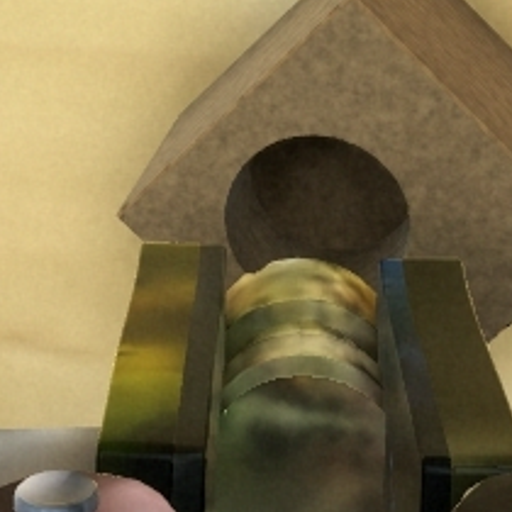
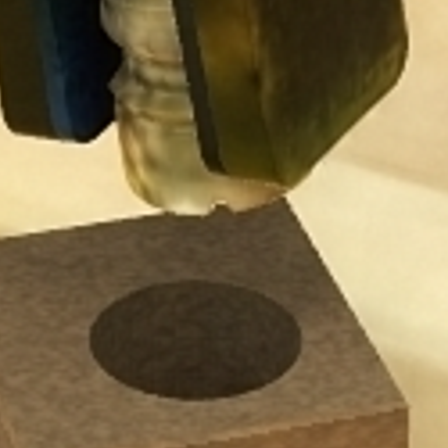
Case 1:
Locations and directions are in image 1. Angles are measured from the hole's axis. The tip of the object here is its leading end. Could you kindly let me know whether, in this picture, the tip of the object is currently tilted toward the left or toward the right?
The tip is tilted toward the left.

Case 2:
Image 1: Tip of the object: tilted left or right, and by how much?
Left by 8°

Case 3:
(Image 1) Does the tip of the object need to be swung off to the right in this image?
Yes.

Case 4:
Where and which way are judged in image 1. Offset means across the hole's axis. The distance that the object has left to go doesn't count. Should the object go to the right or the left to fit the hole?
It should go to the left.

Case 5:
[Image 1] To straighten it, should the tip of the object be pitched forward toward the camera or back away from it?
The tip should be pitched forward toward the camera.

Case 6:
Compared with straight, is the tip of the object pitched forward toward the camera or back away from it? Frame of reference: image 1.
The tip is pitched back away from the camera.

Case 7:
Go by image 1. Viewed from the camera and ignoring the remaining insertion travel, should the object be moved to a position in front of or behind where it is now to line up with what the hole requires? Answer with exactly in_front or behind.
in_front

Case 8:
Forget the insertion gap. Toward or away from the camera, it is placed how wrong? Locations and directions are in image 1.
Too far away from the camera

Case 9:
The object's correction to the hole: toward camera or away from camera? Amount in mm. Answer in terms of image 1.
Toward camera, 5 mm.
